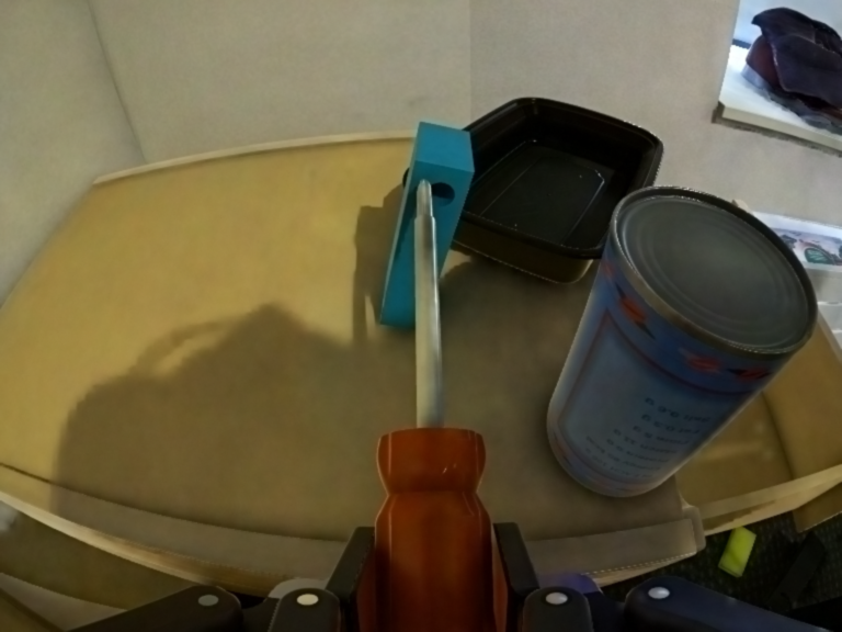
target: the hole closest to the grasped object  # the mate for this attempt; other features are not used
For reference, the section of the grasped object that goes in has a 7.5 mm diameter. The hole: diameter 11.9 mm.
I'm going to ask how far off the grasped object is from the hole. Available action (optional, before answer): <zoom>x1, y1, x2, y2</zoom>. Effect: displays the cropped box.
<zoom>330, 120, 480, 270</zoom>
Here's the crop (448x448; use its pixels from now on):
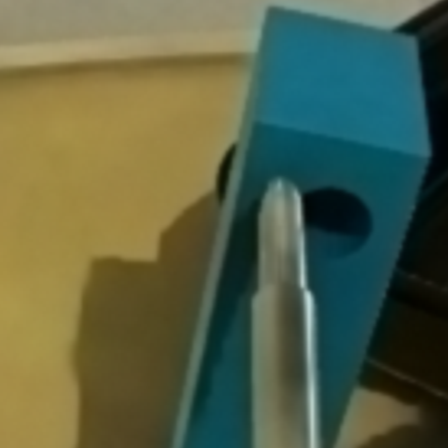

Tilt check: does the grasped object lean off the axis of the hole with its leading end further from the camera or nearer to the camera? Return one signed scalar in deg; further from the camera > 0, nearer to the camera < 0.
-12

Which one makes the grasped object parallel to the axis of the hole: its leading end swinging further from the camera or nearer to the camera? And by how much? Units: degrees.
Further, 12°

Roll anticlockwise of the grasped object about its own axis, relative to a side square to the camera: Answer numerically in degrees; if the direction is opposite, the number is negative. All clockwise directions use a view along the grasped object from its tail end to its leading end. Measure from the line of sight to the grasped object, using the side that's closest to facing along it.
-18

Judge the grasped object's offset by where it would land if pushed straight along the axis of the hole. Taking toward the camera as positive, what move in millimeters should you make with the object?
-9.3 mm

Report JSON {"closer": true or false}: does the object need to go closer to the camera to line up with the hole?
{"closer": false}

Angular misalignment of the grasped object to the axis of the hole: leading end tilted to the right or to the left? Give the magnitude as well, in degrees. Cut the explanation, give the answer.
Left, 4°
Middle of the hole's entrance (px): (329, 224)
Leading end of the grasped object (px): (279, 178)
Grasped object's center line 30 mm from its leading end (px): (284, 352)
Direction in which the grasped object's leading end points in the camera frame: [-0.02, -0.87, 0.49]
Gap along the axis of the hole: 0.38 cm
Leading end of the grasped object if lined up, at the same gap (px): (329, 238)
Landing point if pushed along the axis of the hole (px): (280, 164)
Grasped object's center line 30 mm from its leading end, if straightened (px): (269, 312)
